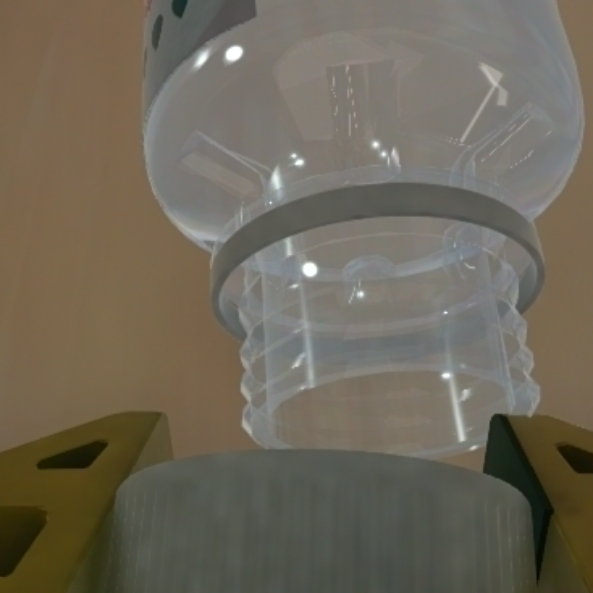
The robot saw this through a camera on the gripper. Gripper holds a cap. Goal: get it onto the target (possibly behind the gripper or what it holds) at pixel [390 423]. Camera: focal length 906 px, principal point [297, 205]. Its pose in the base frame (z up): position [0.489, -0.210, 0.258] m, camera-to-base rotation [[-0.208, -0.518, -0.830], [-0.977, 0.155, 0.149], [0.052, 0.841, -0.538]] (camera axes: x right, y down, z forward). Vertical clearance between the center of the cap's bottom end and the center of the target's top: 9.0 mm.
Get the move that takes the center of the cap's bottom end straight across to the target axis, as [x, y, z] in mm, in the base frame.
[-6.9, -6.1, 0.0]

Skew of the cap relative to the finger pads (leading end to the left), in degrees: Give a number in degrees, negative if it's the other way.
-1

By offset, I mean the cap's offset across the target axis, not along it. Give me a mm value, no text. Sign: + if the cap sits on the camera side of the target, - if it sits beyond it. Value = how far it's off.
6.0

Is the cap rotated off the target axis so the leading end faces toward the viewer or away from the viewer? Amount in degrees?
1° toward

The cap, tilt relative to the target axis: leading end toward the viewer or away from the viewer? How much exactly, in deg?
1° toward

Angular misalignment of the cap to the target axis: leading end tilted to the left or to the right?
right

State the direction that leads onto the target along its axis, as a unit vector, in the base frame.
[0.00, 0.00, -1.00]

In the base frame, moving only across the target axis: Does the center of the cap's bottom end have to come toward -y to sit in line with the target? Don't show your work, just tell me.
yes

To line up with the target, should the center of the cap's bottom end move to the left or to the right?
right

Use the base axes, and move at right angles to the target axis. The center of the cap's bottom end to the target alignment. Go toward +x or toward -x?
-x

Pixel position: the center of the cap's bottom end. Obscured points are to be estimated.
[321, 508]

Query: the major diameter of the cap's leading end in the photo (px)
413

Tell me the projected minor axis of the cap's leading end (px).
101

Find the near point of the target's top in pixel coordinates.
[391, 365]

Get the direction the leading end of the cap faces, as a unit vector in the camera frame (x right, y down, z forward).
[0.04, -0.85, 0.52]

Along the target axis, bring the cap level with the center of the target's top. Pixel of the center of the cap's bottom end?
[315, 407]

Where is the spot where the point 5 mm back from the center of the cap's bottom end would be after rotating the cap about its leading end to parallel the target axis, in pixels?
[325, 570]
